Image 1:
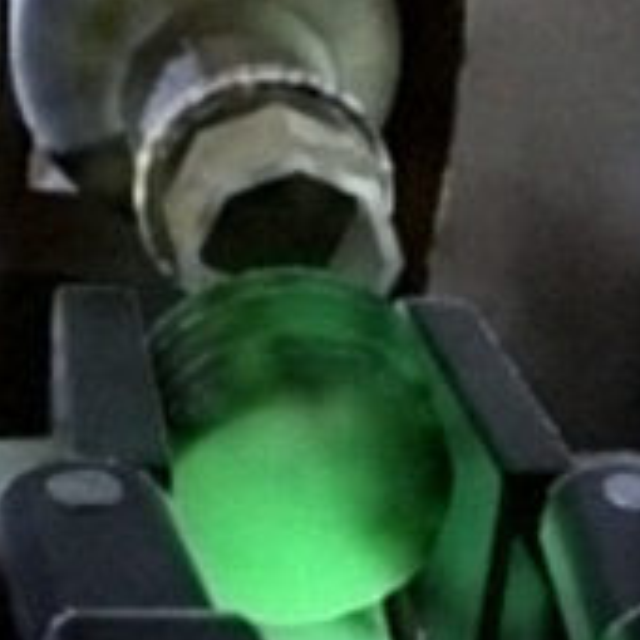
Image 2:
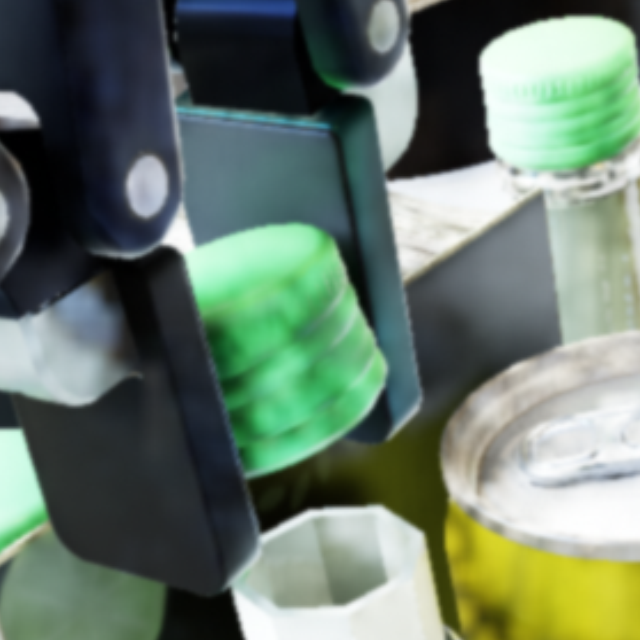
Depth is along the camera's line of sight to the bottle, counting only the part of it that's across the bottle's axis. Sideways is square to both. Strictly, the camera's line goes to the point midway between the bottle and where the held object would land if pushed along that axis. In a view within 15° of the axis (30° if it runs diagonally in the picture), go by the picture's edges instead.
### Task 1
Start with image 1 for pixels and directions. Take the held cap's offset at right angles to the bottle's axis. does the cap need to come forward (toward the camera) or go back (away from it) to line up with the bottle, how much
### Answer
forward, 4 mm

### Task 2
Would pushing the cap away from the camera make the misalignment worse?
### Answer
Yes

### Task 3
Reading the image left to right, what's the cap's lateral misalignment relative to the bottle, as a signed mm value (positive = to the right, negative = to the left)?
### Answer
-5 mm

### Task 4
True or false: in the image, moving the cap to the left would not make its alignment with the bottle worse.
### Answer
False

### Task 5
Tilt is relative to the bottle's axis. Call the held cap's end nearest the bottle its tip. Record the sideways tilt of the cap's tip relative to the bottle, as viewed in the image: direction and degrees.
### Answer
Right, 4°

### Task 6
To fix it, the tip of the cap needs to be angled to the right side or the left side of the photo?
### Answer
It needs to be angled to the left side.

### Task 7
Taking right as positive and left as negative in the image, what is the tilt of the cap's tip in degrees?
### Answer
4°

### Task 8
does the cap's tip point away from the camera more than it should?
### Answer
no
